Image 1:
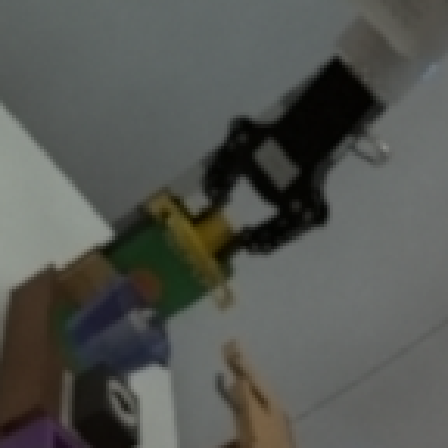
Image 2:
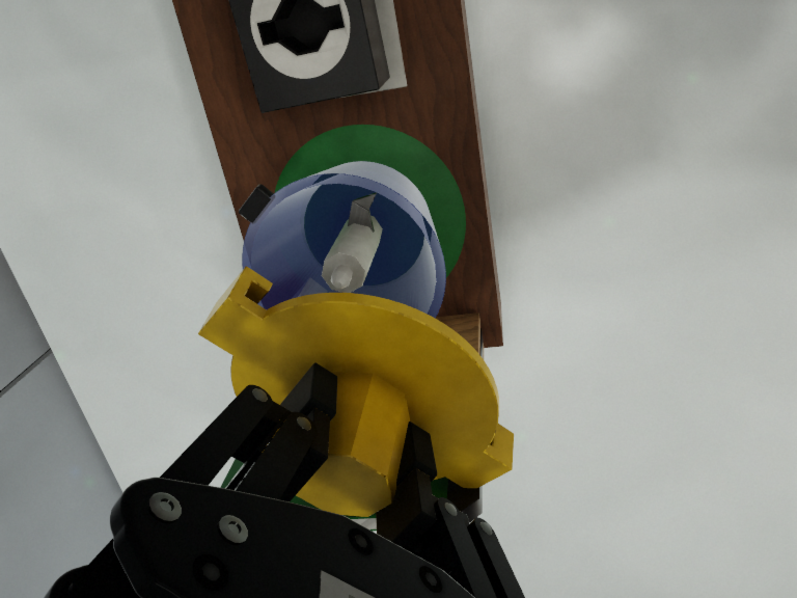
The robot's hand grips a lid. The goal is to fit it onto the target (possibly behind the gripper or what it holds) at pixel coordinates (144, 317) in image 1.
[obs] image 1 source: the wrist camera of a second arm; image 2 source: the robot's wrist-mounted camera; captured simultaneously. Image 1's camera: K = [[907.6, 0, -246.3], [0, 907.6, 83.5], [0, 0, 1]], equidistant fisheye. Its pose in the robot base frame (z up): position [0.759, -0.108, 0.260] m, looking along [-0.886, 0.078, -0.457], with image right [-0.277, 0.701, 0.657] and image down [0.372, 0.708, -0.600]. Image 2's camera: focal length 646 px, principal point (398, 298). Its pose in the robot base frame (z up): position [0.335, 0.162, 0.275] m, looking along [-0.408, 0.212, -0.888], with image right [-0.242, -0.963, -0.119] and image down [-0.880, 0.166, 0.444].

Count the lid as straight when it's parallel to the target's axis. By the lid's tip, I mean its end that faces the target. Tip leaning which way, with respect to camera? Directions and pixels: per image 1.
Toward the camera.

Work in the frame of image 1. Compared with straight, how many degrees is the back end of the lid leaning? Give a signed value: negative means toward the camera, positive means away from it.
+15°

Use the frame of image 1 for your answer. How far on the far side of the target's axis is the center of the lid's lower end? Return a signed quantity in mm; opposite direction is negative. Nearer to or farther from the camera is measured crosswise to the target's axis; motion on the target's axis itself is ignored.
2
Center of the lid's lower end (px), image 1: (185, 258)
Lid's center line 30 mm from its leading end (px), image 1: (222, 231)
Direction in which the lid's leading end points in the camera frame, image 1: [-0.78, 0.58, 0.23]
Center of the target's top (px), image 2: (342, 274)
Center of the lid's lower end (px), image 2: (371, 370)
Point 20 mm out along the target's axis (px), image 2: (329, 302)
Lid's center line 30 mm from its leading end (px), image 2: (344, 463)
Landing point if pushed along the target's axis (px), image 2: (392, 297)
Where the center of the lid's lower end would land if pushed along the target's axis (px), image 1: (131, 294)

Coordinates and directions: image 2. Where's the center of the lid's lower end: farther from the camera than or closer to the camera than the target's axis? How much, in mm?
Farther, 1 mm
